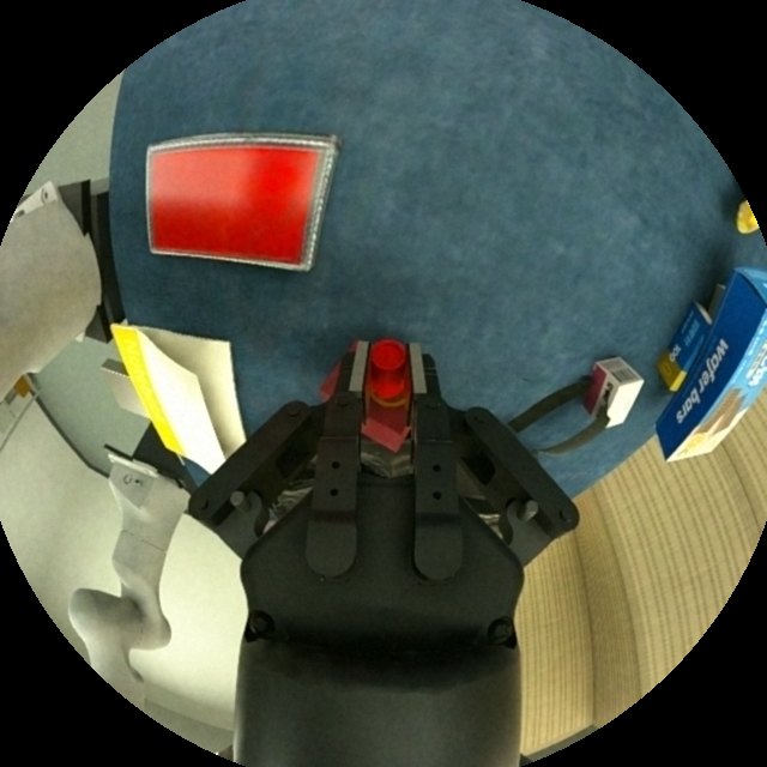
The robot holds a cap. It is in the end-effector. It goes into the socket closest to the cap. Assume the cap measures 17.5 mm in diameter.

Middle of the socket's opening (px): (391, 385)
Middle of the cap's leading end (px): (387, 384)
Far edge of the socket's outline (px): (392, 369)
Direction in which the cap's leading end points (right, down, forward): [-0.01, 0.47, 0.88]
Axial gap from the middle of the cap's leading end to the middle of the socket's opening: 7 mm
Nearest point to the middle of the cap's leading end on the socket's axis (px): (391, 380)
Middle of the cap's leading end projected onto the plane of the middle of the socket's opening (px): (386, 389)
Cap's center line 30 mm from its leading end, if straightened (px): (388, 355)
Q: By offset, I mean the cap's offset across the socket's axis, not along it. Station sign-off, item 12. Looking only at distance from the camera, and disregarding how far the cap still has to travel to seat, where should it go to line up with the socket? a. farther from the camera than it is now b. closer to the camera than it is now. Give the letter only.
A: a
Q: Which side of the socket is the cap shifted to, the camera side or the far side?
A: The camera side, 3 mm.
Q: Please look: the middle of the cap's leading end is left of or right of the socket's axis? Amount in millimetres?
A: Left, 2 mm
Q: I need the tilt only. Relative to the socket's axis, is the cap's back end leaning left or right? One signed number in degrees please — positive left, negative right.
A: 1
